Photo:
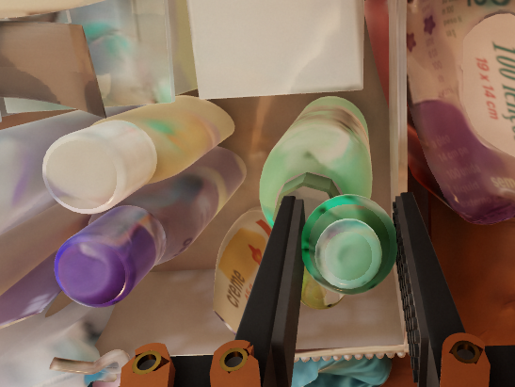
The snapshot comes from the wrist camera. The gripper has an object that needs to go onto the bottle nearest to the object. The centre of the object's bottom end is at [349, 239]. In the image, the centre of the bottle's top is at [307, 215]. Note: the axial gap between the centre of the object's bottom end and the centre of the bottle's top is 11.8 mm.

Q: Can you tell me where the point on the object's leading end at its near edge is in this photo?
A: [357, 194]

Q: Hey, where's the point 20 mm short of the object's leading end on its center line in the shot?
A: [349, 245]

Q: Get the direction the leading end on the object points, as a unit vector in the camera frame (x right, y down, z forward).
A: [0.00, 0.13, 0.99]

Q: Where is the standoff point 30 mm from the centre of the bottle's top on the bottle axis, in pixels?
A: [297, 249]

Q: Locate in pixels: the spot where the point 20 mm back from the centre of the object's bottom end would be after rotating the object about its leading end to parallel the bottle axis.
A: [348, 264]

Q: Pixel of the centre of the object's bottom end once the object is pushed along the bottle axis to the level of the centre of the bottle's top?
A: [350, 226]

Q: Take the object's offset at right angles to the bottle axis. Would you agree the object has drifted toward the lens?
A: No

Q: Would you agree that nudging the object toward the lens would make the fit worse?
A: No

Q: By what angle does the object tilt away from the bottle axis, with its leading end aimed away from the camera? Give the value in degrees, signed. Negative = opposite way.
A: 18

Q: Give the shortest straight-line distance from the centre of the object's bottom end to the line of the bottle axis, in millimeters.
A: 18
